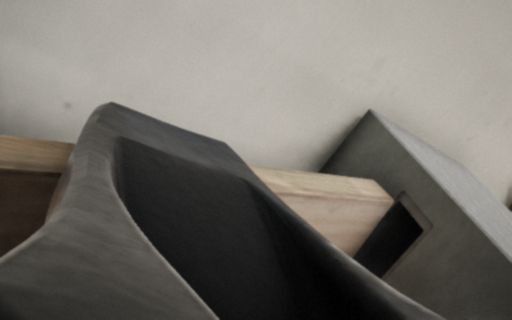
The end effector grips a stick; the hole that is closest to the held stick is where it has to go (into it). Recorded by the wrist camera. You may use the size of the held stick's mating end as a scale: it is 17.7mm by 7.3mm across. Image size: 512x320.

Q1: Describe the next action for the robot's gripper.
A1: Tilt the stick's tail end 13 deg toward the top of the picture and 12 deg away from the viewer, pivoting on its leading end. Shift the stick 0.42 cm toward the bottom of the picture and 0.60 cm toward the viewer. Then guide it straight in.
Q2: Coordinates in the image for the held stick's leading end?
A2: [361, 221]
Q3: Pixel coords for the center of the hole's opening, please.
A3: [379, 251]
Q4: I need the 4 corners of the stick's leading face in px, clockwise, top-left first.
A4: [373, 179], [395, 200], [350, 263], [330, 240]
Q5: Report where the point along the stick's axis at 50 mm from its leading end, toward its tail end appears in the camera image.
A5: [172, 214]
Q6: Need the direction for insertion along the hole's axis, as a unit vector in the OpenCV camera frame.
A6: [0.76, 0.35, 0.54]
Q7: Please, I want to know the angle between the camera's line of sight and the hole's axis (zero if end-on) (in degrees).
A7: 43 deg
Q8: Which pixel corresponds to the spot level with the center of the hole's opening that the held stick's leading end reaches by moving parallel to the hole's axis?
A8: [367, 224]
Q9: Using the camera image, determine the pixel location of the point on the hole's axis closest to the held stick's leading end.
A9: [372, 248]
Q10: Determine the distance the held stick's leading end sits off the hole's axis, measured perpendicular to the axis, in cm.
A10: 0.73 cm
